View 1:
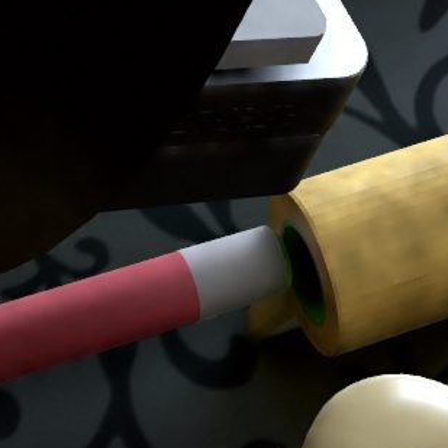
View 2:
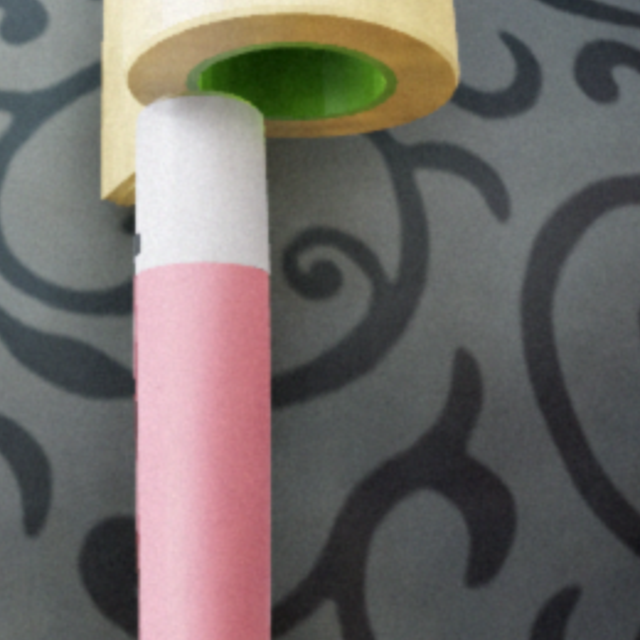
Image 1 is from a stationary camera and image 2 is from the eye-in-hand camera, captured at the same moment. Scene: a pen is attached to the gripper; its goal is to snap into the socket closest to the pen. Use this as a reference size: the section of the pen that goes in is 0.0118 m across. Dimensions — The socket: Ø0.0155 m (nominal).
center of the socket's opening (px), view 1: (302, 273)
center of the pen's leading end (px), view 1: (280, 257)
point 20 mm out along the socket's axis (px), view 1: (182, 312)
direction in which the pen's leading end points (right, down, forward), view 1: [0.90, -0.26, 0.35]
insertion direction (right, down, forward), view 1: [0.90, -0.28, 0.32]
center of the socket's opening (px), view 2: (291, 85)
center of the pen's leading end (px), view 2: (200, 110)
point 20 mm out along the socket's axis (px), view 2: (296, 310)
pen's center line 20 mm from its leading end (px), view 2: (203, 320)
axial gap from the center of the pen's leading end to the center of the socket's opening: 0.3 mm
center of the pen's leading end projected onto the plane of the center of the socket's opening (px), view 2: (199, 107)
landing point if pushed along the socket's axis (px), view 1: (281, 256)

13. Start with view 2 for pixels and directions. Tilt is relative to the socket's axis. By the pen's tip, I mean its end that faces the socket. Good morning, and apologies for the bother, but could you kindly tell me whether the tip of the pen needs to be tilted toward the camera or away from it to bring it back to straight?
Toward

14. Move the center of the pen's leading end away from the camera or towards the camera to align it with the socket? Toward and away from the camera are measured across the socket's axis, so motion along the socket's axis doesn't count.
towards

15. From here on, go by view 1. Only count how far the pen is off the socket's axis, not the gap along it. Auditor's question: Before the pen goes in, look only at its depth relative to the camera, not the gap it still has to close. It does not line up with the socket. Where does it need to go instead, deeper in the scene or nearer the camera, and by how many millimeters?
Nearer the camera, 8.8 mm

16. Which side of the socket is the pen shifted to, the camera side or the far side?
The far side, 8.8 mm.
